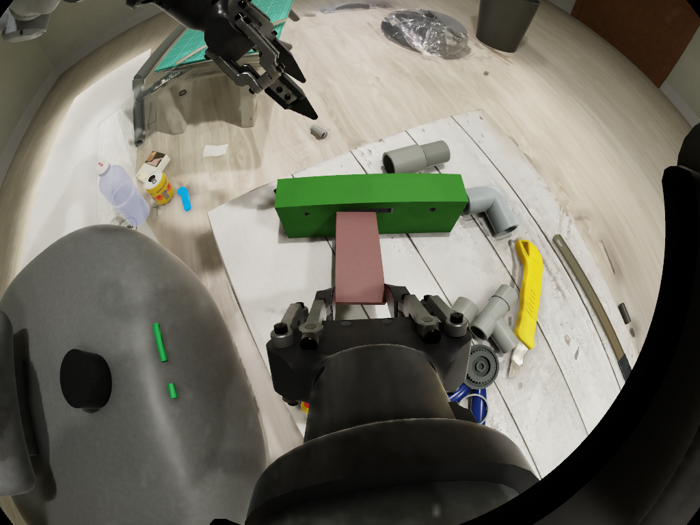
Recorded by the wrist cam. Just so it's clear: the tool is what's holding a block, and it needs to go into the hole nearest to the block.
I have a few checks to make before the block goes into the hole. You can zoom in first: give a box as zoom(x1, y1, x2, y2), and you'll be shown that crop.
zoom(270, 160, 440, 330)
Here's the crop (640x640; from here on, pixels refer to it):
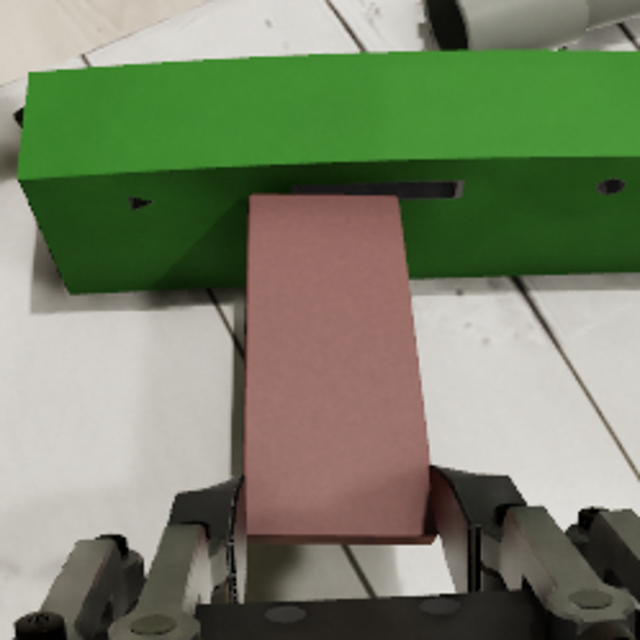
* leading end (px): (322, 201)
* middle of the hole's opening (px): (377, 191)
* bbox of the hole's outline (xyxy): [298, 181, 457, 203]
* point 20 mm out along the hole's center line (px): (383, 264)
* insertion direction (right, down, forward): [-0.04, -0.93, 0.38]
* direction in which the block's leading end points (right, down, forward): [-0.03, -0.91, 0.40]
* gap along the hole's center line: 1.8 mm
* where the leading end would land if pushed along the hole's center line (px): (322, 195)
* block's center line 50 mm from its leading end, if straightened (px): (333, 393)
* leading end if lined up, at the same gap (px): (378, 198)

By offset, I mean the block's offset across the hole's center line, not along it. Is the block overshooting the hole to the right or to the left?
left

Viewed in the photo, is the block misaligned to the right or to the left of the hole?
Left

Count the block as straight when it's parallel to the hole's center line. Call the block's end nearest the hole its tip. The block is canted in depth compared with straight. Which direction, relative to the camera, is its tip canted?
Away from the camera

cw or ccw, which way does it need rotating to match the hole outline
ccw

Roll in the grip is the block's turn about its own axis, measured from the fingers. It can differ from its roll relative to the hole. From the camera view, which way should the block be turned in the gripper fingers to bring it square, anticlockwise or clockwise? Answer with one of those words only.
anticlockwise

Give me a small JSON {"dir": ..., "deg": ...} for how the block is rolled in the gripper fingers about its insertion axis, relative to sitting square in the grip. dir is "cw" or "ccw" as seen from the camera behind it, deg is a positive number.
{"dir": "cw", "deg": 6}
